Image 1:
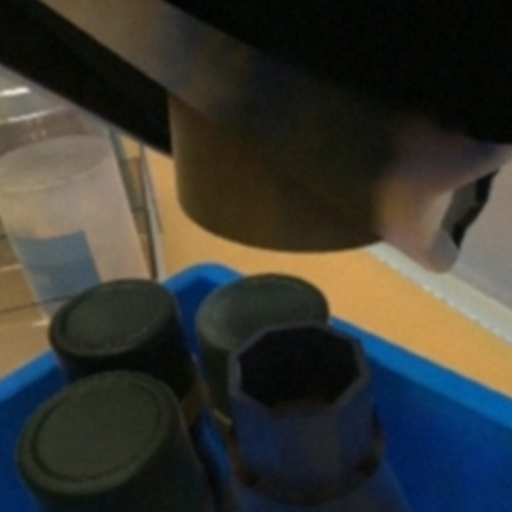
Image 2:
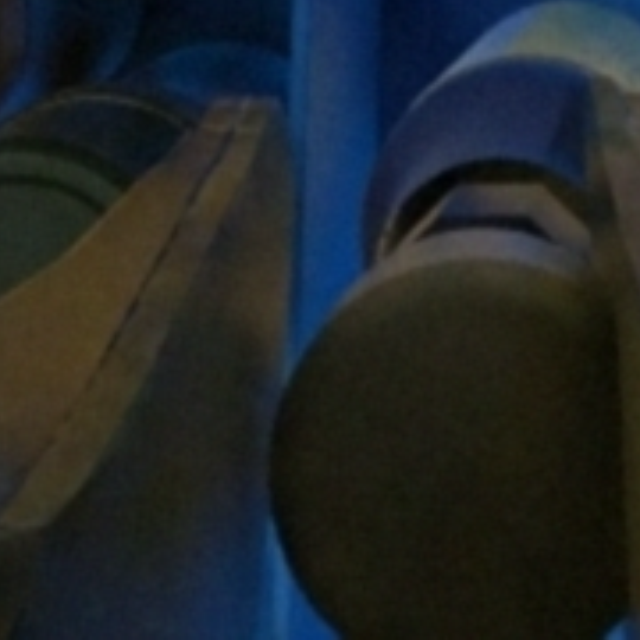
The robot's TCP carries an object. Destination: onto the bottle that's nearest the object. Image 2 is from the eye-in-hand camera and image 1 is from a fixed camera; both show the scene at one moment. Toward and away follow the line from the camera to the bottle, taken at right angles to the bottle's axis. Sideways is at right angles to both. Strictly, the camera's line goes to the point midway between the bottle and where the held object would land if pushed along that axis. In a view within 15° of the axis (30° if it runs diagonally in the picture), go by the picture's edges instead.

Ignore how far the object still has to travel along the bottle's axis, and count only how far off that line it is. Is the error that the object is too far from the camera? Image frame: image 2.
No

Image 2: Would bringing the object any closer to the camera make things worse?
Yes

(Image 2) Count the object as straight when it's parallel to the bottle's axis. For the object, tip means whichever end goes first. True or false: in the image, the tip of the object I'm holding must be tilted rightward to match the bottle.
True

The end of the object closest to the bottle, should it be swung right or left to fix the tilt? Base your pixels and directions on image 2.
It should be swung right.

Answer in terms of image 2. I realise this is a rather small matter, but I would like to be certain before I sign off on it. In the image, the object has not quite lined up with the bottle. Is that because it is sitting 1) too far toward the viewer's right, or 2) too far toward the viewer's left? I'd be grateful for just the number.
1

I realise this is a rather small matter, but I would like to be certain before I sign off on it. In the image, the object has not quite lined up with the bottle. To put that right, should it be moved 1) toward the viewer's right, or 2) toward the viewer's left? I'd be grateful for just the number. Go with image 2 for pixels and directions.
2

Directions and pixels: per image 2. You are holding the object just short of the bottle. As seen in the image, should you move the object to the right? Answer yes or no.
No

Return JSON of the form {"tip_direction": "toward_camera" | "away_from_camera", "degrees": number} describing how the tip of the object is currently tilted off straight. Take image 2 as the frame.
{"tip_direction": "away_from_camera", "degrees": 7}
